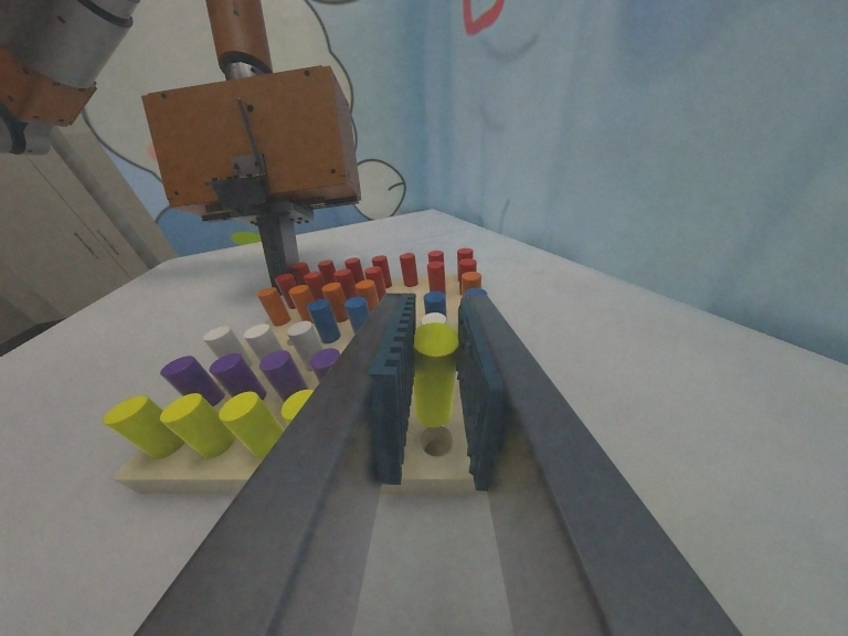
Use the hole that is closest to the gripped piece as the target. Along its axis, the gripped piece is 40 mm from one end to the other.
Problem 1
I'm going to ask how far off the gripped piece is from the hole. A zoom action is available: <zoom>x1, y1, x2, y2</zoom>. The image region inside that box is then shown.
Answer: <zoom>330, 280, 540, 490</zoom>
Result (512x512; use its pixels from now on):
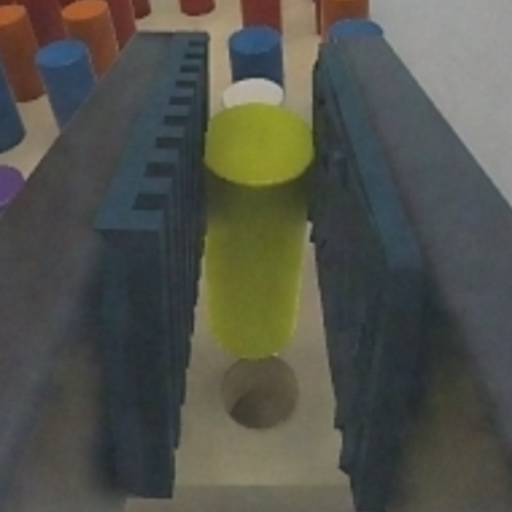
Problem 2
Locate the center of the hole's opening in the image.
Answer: (259, 389)
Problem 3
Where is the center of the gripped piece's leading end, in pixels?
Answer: (251, 317)
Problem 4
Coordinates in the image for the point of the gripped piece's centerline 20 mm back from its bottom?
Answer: (254, 242)
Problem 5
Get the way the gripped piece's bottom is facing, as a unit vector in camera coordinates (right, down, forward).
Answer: [0.01, 0.77, 0.64]
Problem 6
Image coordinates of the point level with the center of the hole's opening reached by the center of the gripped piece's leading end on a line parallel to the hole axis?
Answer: (261, 388)
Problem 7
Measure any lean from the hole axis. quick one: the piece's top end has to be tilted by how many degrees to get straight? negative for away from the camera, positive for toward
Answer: -6°
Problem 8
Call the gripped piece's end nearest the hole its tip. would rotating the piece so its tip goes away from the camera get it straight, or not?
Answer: no
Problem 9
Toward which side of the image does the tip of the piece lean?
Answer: Left
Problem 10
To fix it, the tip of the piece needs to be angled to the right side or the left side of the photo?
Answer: It needs to be angled to the right side.
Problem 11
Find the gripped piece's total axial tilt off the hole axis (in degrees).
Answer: 8
